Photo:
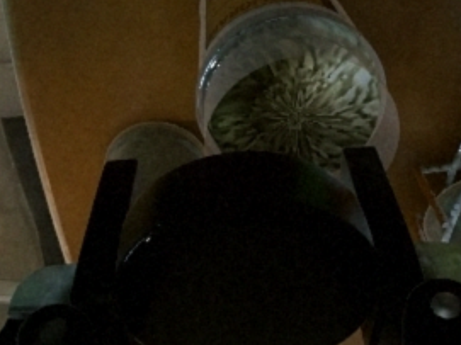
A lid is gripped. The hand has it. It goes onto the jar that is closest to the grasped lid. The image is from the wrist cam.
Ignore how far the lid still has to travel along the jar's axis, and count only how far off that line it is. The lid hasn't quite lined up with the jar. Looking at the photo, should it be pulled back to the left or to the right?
It should be pulled back to the right.
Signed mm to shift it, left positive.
-14.5 mm
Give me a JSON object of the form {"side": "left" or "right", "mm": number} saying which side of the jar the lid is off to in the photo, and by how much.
{"side": "left", "mm": 14.5}
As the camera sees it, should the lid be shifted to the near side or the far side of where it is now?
the near side
